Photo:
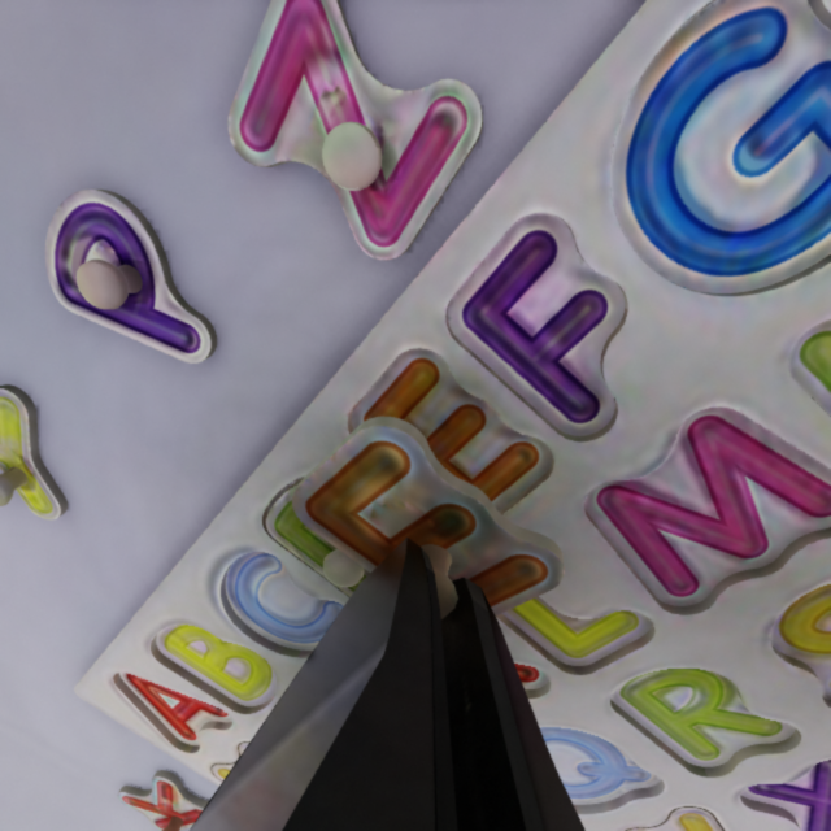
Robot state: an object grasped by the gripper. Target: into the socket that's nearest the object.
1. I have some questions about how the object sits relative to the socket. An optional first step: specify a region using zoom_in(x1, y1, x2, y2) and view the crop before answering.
zoom_in(150, 260, 660, 770)
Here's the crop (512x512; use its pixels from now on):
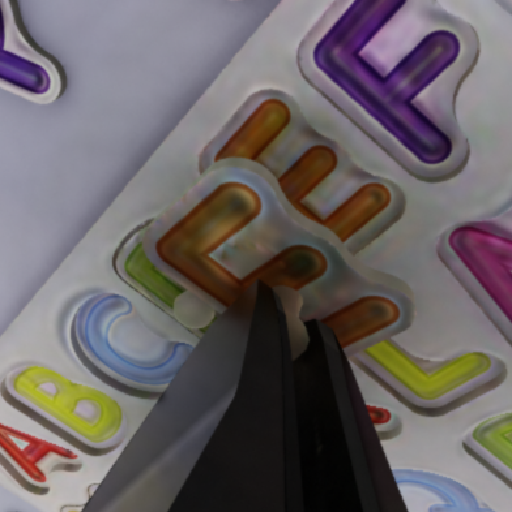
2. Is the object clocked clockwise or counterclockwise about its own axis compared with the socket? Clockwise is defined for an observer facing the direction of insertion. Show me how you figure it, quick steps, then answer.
Across its leading end, its midline runs from (180, 192) to (365, 336)
Matched to the socket, that would run from (176, 197) to (370, 333)
So it's rolled about 4° clockwise
Answer: clockwise
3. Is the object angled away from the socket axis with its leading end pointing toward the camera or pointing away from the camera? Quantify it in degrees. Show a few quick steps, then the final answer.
Leading end at (278, 268)
10 mm back along its center line: (267, 313)
If it were straight, that would be at (268, 307)
The difference has a component of 6.2 px away from the camera
At about 4.65 px/mm, that's 6.2 / 4.65 = 1.3 mm
Its back end leans asin(1.3 / 10) = 7° that way, so its leading end points toward the camera
Answer: toward, 7°
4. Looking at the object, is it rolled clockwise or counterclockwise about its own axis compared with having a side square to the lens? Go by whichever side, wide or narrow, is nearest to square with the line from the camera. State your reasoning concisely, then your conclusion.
Across its leading end, its midline runs from (180, 192) to (365, 336)
Square to the camera, that would run from (160, 237) to (401, 301)
So it's rolled about 32° clockwise
Answer: clockwise
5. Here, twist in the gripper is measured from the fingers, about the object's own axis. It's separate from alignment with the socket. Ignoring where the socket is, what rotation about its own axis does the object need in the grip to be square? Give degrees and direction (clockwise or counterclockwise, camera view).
2° clockwise
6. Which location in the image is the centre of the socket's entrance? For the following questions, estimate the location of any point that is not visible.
(298, 186)
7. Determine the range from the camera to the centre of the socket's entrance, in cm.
11.4 cm
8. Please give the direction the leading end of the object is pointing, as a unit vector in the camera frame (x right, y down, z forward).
[0.20, -0.53, 0.82]
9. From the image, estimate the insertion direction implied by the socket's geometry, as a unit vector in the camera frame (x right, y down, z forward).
[0.18, -0.42, 0.89]
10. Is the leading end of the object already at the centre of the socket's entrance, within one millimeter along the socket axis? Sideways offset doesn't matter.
no
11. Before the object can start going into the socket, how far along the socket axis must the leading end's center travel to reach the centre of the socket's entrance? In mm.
31.4 mm
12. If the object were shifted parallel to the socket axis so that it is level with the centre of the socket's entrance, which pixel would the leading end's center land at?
(299, 186)
